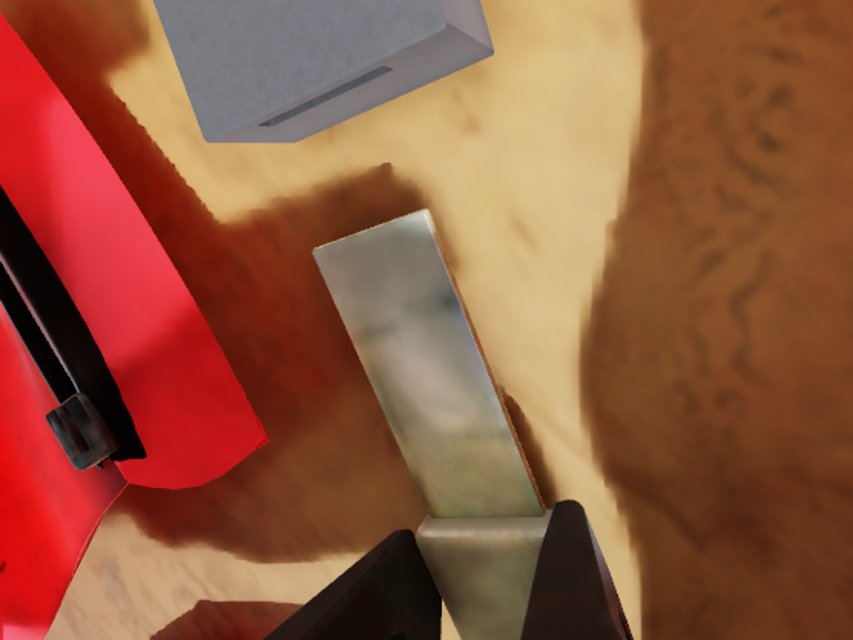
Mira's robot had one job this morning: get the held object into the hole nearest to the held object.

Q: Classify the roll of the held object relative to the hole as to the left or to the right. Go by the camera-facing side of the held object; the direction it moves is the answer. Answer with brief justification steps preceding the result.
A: Across its leading end, its midline runs from (313, 248) to (425, 208)
Matched to the hole, that would run from (309, 251) to (428, 206)
So it's rolled about 6° to the left
Final answer: Left

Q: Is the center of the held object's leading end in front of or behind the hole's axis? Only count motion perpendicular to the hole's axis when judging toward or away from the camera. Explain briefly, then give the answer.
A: Leading end at (365, 229), hole at (322, 98)
Gap along the axis ≈ 20.0 mm
Pushed straight in, it lands at (317, 85)
Its miss has a component of 13.8 px toward the viewer
Scale that way ≈ 1.9 px/mm
Offset = 13.8 / 1.9 = 7.3 mm
Final answer: In front

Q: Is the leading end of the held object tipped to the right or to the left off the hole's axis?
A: Left

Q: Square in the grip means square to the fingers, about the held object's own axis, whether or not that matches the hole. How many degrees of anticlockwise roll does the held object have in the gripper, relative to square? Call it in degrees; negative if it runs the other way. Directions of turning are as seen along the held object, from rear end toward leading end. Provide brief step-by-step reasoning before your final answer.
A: Across its leading end, its midline runs from (313, 248) to (425, 208)
Square in the fingers, that would run from (306, 252) to (430, 205)
So it's rolled about 12° anticlockwise
Final answer: +12

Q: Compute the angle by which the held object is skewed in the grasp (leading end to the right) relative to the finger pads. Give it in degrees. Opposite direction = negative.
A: +1

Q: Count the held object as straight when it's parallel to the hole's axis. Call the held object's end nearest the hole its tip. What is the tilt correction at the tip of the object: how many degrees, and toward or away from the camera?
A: 5° away from the camera

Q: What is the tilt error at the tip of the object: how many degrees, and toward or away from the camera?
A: 5° toward the camera

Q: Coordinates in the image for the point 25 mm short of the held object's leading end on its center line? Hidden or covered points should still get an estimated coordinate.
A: (432, 387)

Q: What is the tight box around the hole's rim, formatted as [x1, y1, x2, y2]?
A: [255, 65, 394, 126]

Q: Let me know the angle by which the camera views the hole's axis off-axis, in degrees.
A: 76 degrees

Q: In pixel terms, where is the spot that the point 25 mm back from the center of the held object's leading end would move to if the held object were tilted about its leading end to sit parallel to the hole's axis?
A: (421, 396)
